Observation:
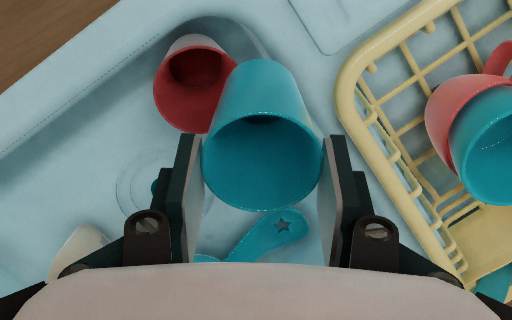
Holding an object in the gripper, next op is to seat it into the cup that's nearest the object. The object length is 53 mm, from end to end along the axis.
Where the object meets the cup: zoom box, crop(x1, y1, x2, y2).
crop(60, 0, 340, 280)
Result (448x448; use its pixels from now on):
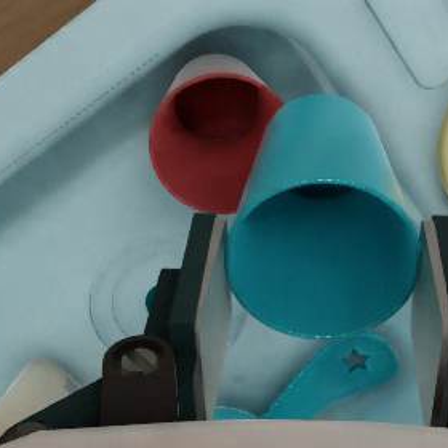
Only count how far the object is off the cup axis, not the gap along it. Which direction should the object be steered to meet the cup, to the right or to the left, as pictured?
It should be steered to the left.
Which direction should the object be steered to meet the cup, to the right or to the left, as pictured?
It should be steered to the left.
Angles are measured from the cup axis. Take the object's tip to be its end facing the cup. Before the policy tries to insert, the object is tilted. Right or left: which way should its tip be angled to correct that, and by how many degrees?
Left, 10 degrees
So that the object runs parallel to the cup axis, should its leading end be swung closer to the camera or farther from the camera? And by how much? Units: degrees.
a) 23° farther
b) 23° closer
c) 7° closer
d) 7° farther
d
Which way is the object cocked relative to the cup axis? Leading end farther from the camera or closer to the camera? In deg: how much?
closer, 7°
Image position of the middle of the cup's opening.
[223, 146]
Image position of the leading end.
[320, 148]
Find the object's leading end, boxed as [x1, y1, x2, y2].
[261, 93, 379, 198]
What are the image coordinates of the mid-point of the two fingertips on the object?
[322, 266]
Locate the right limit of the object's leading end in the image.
[378, 134]
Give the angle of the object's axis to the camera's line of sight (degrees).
27°
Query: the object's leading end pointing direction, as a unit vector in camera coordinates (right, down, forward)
[0.00, -0.57, 0.82]
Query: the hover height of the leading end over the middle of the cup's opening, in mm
18.2 mm
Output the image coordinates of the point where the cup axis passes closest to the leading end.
[226, 167]
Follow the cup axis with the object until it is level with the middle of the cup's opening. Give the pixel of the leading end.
[310, 128]
